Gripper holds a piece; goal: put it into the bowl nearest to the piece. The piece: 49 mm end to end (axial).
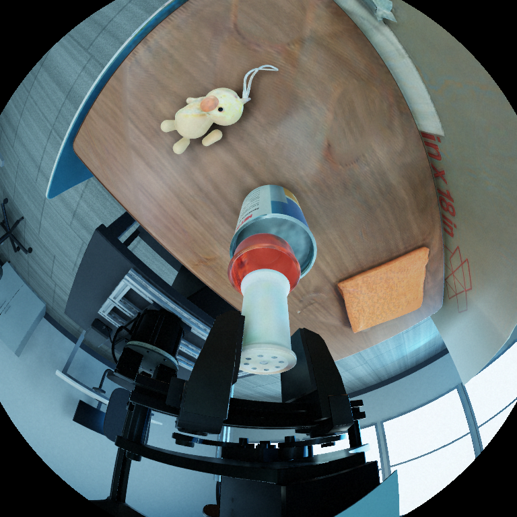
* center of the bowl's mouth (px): (264, 276)
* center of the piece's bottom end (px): (265, 287)
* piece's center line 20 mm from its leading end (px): (264, 313)
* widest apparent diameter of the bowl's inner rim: 67 px
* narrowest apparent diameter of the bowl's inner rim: 50 px
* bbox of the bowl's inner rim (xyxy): [230, 248, 297, 298]
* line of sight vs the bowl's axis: 40.8°
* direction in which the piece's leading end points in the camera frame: [0.04, -0.60, 0.80]
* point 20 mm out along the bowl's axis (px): (263, 299)
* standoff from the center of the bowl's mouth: 10.0 mm
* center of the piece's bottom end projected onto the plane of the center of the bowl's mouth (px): (265, 276)
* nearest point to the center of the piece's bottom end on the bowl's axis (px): (264, 287)
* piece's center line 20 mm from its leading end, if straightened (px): (265, 313)
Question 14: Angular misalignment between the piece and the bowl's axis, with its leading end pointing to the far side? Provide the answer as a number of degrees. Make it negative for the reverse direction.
-0.9
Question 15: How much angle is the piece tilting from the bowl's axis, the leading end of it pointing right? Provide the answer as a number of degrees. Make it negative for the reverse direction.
0.5
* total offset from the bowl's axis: 0.8 mm
